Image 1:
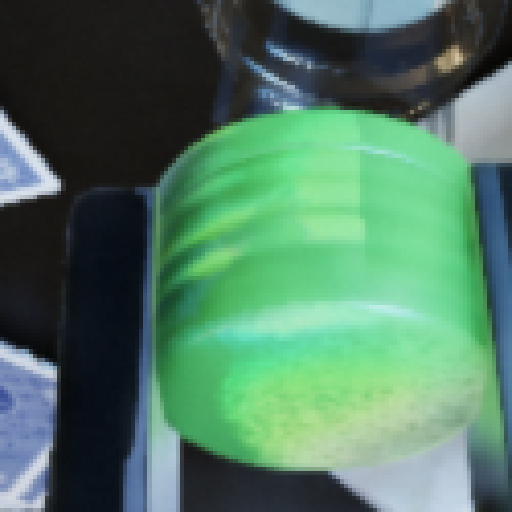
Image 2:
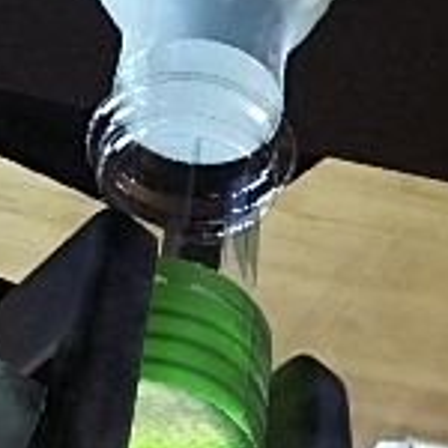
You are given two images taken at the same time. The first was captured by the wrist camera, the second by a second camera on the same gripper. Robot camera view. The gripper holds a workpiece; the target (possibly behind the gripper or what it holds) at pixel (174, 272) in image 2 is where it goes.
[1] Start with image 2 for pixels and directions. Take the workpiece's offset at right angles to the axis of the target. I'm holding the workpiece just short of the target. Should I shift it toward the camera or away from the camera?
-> I should shift it toward the camera.
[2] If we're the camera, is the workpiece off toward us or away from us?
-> away from us
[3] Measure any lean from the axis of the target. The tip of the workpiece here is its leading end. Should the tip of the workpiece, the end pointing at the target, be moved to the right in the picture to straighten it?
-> No
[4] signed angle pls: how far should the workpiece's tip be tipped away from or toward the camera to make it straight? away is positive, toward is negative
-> -8°
